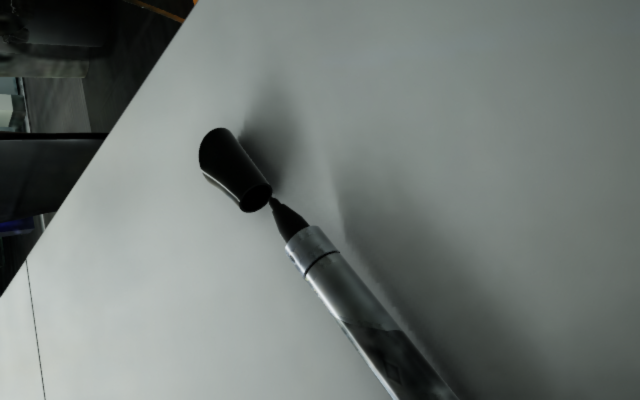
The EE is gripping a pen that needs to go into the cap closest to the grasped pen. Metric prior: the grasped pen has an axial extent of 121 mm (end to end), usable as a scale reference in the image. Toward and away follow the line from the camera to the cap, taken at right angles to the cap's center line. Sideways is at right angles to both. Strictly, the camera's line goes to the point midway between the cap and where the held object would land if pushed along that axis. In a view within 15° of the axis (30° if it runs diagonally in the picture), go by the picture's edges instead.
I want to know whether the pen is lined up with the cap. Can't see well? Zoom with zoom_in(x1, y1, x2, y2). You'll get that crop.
zoom_in(210, 120, 340, 250)
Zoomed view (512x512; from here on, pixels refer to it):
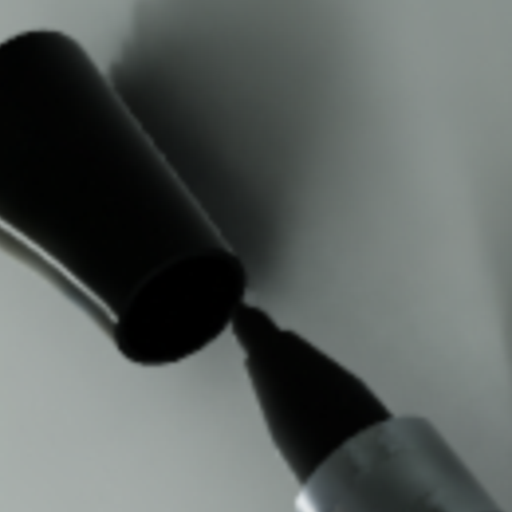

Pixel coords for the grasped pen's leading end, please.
(235, 306)

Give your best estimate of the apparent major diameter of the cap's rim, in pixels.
131 px

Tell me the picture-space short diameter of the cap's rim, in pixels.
80 px

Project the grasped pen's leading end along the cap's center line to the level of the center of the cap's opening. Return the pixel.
(178, 237)

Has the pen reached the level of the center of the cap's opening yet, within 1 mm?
No

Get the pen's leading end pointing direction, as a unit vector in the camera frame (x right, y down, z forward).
[-0.56, -0.66, 0.51]

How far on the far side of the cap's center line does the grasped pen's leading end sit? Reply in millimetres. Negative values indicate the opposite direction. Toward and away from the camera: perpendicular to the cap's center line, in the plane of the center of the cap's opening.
-9.2

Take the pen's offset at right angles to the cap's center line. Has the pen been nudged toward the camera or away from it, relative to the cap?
Toward it

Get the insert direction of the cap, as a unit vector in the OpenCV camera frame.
[-0.56, -0.62, 0.55]

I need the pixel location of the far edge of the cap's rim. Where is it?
(207, 338)
